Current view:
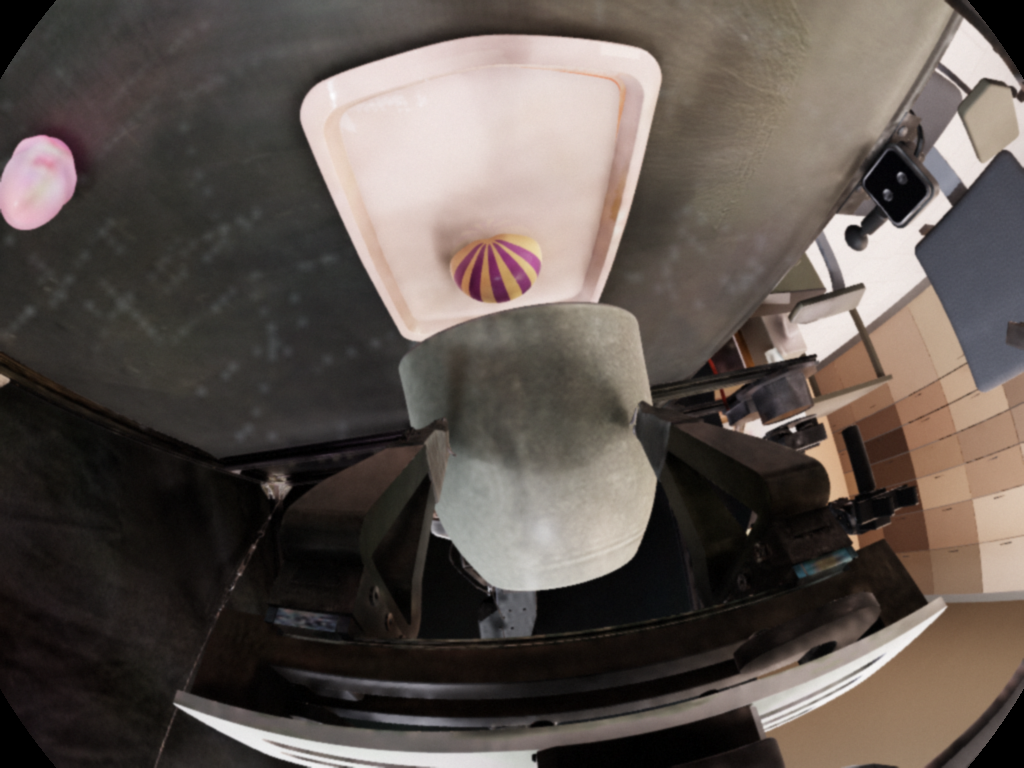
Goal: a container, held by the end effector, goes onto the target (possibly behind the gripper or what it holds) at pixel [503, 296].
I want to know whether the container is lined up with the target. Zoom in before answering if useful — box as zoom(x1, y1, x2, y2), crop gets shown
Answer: zoom(360, 240, 680, 560)
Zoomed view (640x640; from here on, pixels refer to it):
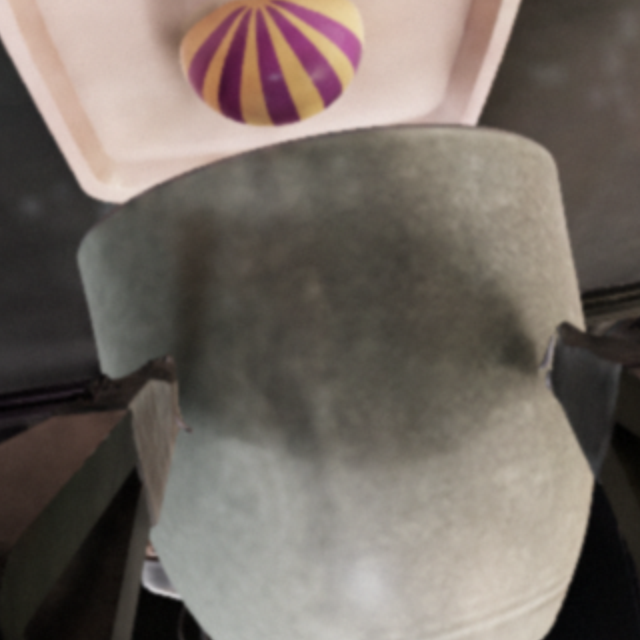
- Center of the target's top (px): (286, 113)
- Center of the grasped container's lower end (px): (321, 221)
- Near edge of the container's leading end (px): (304, 130)
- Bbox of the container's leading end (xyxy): [79, 118, 552, 287]
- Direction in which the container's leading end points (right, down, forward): [-0.18, -0.96, 0.21]
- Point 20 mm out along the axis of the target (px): (298, 171)
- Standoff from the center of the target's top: 41.0 mm
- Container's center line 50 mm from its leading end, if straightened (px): (359, 408)
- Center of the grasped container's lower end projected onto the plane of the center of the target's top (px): (294, 93)

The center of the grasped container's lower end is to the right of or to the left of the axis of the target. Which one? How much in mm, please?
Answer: Right, 3.3 mm

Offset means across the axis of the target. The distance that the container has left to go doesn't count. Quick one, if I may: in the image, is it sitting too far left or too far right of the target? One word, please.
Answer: right

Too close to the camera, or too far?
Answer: Too close.

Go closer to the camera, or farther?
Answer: Farther.

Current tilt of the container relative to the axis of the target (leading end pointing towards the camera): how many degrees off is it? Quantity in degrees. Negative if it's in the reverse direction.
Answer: +9

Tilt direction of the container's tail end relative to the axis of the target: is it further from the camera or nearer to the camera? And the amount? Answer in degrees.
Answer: Further, 9°
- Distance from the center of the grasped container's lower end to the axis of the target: 9.5 mm
